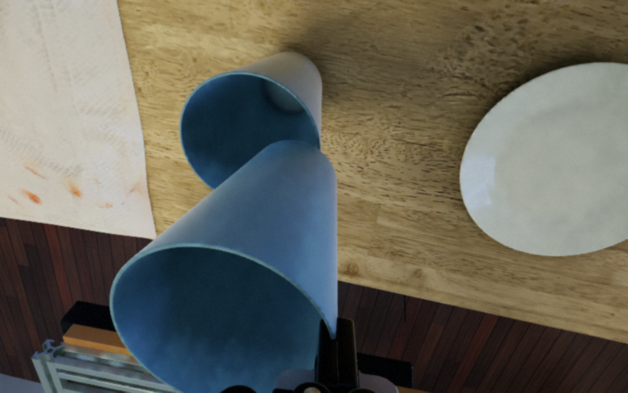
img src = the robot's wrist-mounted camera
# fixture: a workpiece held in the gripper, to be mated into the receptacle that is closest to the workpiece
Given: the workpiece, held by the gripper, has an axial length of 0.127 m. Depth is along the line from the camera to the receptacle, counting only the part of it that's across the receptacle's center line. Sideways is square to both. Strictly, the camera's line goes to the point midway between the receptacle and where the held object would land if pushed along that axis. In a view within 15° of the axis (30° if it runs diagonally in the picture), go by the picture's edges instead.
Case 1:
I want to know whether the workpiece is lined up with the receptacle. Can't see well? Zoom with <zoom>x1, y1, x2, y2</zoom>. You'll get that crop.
<zoom>120, 13, 500, 393</zoom>
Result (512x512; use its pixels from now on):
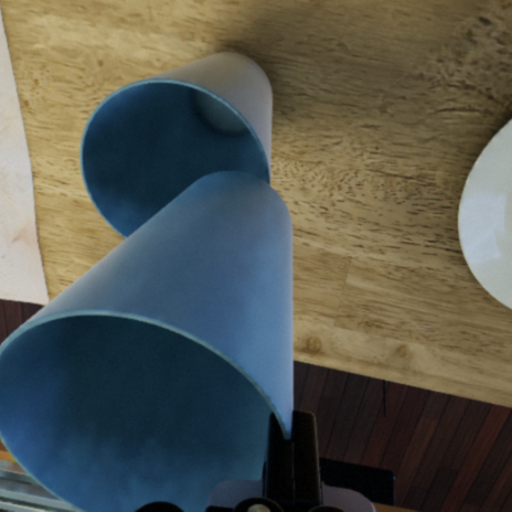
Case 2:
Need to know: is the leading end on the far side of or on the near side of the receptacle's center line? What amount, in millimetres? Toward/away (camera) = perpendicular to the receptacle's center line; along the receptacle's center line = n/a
Far side, 4.2 mm
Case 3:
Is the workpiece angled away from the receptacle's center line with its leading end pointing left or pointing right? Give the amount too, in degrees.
Right, 1°
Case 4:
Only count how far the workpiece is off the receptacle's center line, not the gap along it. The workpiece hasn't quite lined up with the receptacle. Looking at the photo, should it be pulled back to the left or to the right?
It should be pulled back to the left.
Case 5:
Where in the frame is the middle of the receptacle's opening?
(173, 177)
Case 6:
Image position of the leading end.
(235, 222)
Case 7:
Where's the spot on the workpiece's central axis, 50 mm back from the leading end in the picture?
(207, 283)
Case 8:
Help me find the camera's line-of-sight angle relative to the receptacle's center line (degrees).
30°
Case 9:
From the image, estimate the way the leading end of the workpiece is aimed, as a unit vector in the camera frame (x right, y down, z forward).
[0.18, -0.50, 0.84]
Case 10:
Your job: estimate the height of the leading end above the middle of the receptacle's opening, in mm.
1.4 mm
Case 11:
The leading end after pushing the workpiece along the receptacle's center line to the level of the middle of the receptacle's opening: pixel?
(236, 221)
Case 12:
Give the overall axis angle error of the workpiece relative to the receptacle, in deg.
1°
